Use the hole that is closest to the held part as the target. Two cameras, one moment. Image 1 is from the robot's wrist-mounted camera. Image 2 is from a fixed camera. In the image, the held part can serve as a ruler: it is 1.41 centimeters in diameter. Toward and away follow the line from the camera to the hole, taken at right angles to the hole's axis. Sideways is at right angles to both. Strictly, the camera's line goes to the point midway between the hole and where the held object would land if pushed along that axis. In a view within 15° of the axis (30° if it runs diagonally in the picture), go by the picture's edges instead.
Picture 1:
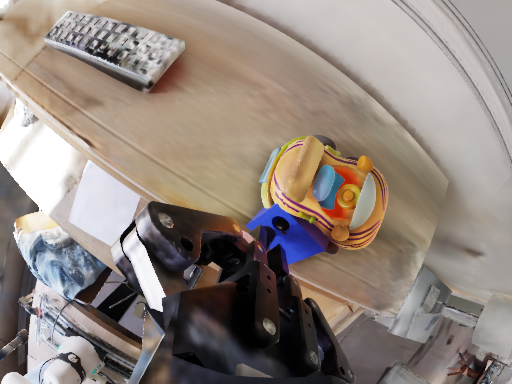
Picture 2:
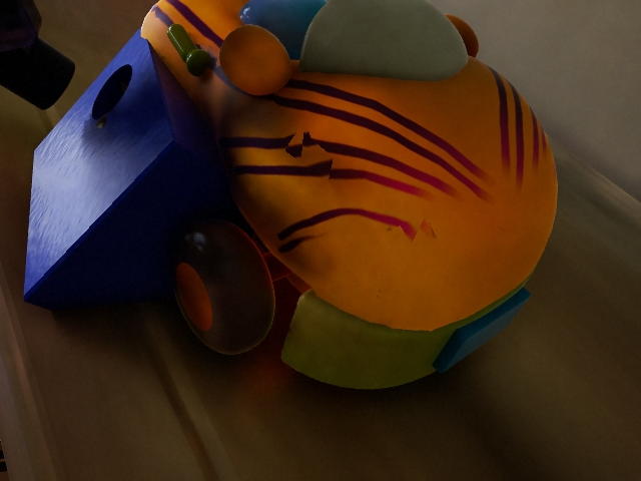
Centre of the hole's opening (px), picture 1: [280, 223]
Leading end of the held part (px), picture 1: [268, 232]
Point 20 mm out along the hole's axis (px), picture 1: [270, 240]
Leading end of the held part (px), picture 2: [59, 86]
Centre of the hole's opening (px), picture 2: [111, 91]
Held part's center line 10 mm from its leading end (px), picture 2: [17, 59]
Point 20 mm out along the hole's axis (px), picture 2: [31, 37]
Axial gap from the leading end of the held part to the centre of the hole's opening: 9 mm
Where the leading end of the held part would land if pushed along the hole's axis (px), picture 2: [92, 107]
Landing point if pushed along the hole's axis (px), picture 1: [272, 225]
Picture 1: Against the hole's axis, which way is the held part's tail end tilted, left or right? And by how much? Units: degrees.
0 deg
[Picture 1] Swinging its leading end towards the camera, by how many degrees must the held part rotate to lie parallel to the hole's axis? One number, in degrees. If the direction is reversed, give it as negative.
0
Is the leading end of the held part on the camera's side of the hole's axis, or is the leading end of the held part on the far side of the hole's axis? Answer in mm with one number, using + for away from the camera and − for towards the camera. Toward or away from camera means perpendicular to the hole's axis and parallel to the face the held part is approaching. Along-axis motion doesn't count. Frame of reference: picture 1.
6
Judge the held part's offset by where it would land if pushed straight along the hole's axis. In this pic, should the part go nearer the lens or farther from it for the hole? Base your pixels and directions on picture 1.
Nearer
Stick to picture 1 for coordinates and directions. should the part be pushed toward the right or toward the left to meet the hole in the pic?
toward the right
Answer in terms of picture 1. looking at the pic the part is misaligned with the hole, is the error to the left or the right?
to the left
